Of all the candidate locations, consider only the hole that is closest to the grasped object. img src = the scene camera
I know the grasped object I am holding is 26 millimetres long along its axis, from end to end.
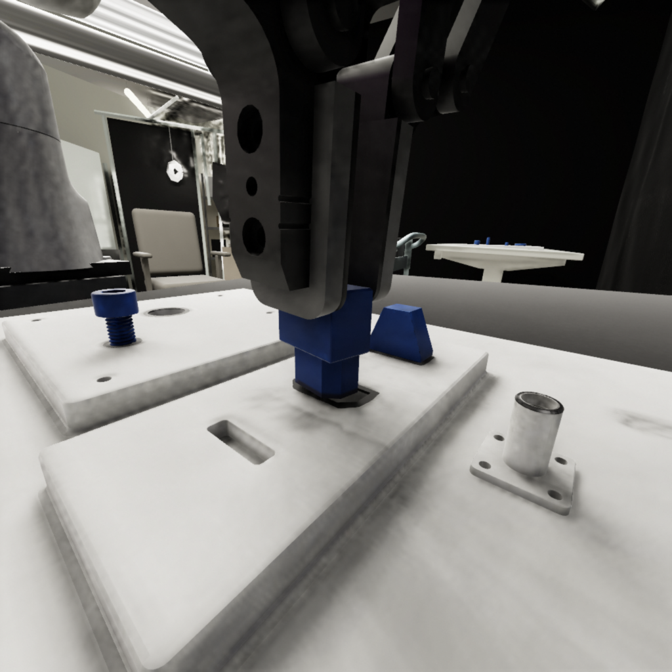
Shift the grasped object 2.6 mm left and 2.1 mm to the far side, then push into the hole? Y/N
No. That move goes the wrong way. Shift the grasped object 2.6 mm right and 2.1 mm to the far side. Then guide it straight in.
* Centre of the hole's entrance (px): (331, 388)
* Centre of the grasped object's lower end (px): (321, 384)
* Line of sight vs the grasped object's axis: 65°
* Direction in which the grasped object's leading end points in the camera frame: [-0.02, 0.96, 0.29]
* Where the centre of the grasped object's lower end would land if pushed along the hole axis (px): (321, 392)
